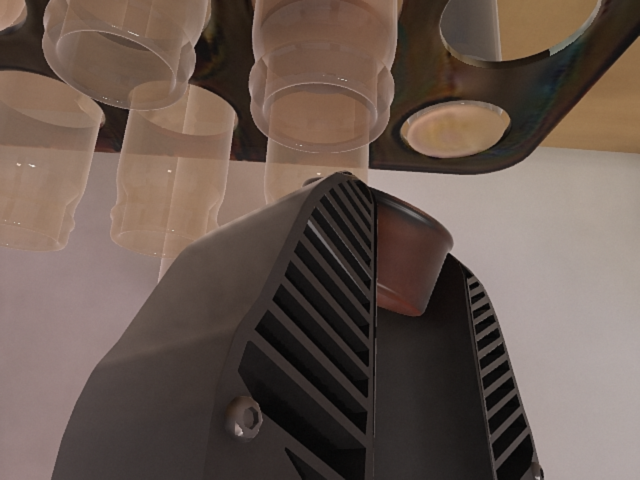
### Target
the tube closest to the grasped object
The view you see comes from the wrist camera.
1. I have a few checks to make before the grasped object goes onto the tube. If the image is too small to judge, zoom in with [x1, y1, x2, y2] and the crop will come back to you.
[220, 0, 580, 360]
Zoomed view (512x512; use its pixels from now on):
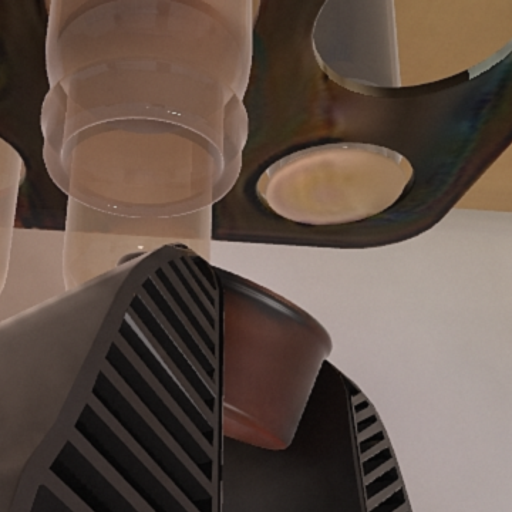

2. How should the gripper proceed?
Tilt the grasped object's tail end 21 degrees right and 7 degrees toward the camera, pivoting on its leading end. Move the grasped object 11.5 mm left and 8.4 mm toward the camera. Then slide it straight on.

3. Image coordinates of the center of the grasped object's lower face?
[222, 305]

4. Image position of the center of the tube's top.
[141, 172]

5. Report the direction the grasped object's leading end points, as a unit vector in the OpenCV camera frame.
[0.40, -0.90, 0.17]

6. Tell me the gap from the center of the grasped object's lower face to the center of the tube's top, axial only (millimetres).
15.1 mm

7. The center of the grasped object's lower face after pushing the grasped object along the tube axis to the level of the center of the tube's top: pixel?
[224, 207]

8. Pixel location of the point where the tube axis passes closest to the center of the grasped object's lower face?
[135, 277]
